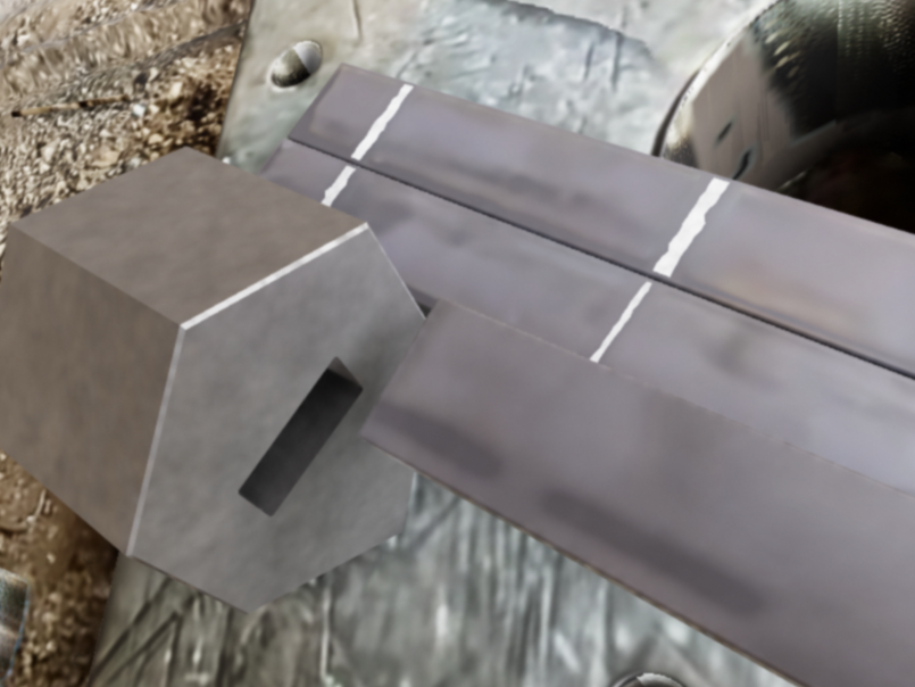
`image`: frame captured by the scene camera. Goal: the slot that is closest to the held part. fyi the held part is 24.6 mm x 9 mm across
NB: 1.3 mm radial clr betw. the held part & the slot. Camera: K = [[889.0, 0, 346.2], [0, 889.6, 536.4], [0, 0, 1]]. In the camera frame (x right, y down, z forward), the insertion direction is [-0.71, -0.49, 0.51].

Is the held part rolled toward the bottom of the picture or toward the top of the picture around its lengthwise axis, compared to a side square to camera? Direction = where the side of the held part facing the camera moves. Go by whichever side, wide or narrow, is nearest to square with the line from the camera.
up
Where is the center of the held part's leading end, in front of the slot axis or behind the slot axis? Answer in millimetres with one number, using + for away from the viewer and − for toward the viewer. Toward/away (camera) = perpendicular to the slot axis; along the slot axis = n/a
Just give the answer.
0.4
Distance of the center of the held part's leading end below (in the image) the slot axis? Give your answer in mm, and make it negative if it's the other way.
-17.1
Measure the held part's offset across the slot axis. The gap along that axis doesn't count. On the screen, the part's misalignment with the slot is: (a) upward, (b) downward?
(a) upward
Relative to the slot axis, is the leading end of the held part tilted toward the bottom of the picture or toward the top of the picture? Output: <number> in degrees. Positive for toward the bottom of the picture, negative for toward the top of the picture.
1
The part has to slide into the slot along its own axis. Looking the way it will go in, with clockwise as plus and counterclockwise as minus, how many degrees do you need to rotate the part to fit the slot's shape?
+7°
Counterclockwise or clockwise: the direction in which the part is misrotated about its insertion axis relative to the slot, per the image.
counterclockwise
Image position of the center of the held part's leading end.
(408, 376)
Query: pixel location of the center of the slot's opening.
(302, 438)
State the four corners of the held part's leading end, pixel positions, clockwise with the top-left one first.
(438, 294), (459, 320), (381, 452), (355, 434)
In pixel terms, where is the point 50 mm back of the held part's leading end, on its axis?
(703, 521)
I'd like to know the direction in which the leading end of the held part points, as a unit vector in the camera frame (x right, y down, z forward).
[-0.72, -0.46, 0.52]
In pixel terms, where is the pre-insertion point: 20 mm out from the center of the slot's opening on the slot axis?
(391, 494)
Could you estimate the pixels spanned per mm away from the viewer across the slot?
3.6
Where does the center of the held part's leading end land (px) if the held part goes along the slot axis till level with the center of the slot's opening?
(355, 348)
